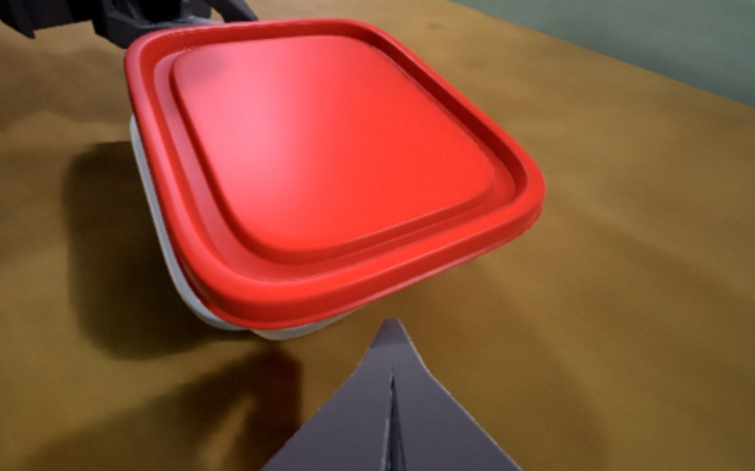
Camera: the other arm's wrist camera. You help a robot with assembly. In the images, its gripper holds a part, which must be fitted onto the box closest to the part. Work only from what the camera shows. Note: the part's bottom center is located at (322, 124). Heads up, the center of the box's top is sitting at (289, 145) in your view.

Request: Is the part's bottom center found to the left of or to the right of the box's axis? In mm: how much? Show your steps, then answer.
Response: Bottom at (322, 124), box at (289, 145)
Gap along the axis ≈ 17.1 mm
Pushed straight on, it lands at (328, 159)
Its miss has a component of 35.1 px to the right
Scale that way ≈ 2.37 px/mm
Offset = 35.1 / 2.37 = 14.8 mm
Answer: 14.8 mm right
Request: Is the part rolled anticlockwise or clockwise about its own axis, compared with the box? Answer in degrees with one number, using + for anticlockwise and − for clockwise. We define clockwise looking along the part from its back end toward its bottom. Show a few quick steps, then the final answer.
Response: Across its bottom, its midline runs from (145, 158) to (447, 101)
Matched to the box, that would run from (146, 160) to (445, 99)
So it's rolled about 1° clockwise
Answer: -1
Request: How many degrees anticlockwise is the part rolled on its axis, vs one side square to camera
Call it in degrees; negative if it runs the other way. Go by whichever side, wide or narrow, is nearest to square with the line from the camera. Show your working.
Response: Across its bottom, its midline runs from (145, 158) to (447, 101)
Square to the camera, that would run from (150, 115) to (470, 132)
So it's rolled about 23° anticlockwise
Answer: 23
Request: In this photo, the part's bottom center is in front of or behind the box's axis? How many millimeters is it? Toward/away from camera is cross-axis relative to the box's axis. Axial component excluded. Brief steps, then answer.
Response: Bottom at (322, 124), box at (289, 145)
Gap along the axis ≈ 17.1 mm
Pushed straight on, it lands at (328, 159)
Its miss has a component of 20.3 px toward the viewer
Scale that way ≈ 1.48 px/mm
Offset = 20.3 / 1.48 = 13.7 mm
Answer: 13.7 mm in front
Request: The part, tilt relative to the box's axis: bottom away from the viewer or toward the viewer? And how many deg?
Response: 0 degrees
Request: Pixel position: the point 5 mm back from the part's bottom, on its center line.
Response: (322, 113)
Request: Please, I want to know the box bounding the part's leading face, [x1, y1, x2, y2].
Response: [128, 33, 540, 329]
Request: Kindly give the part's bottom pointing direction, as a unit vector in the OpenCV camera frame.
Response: [-0.14, 0.64, 0.75]
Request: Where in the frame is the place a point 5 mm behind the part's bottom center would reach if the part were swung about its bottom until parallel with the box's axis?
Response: (321, 113)
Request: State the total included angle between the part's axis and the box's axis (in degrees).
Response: 8
